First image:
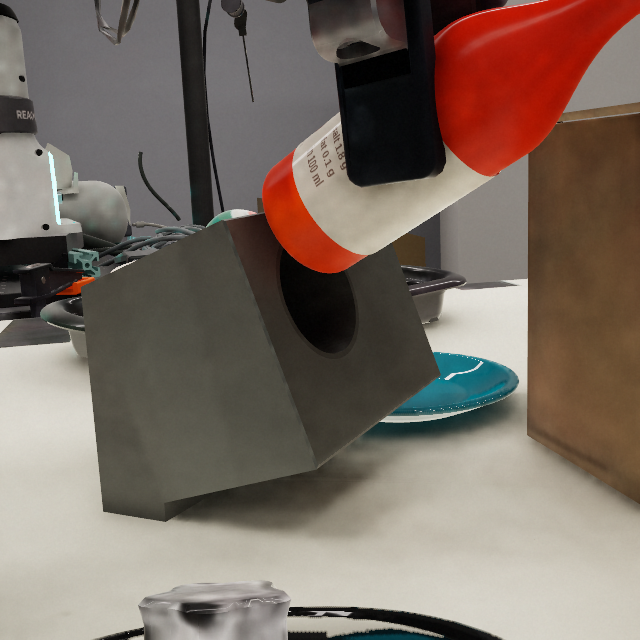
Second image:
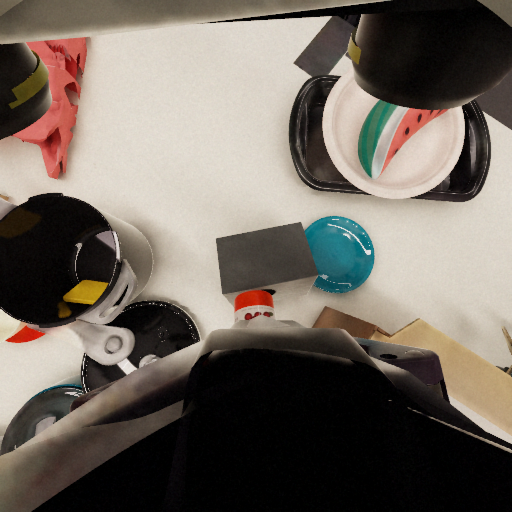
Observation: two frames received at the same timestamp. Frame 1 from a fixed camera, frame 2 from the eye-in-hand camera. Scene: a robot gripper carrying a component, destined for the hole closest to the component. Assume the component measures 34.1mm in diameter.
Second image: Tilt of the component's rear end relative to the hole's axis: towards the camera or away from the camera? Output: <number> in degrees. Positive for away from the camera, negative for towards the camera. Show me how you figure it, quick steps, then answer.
If it were straight, the component would be seen about 76° from end-on
It's seen about 66° from end-on
Its rear end leans 76 - 66 = 10° towards the camera, so its leading end points away from the camera
=> -10
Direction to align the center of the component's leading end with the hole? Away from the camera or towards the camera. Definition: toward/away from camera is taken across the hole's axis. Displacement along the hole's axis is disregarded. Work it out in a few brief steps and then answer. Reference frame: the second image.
The second image: leading end at (253, 297), hole at (258, 295)
The first image: leading end at (303, 223), hole at (319, 293)
Let g be the gap along the axis, d the offset away from the second image's camera, and s the offset to the right in the second image
s ≈ -4.7 mm
In the second image it looks 0.7 mm out along the axis: 0.97 g + 0.25 d = 0.7
In the first image it looks -19.2 mm across the axis (down is positive): 1.0 d + 0.02 s = -19.2
Solving: g = 5.6 mm, d = -19.1 mm
=> away
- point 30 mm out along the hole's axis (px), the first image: (411, 259)
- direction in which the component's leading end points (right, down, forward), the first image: [-0.69, 0.41, 0.60]
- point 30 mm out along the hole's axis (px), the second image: (264, 327)
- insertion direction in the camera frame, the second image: [-0.18, -0.89, 0.42]
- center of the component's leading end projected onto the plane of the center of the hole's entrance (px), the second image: (252, 290)
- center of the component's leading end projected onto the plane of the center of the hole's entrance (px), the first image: (287, 230)
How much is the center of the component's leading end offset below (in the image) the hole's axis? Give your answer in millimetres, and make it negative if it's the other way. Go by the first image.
-19.4
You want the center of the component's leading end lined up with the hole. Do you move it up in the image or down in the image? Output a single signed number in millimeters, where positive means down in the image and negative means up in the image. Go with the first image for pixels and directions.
19.4
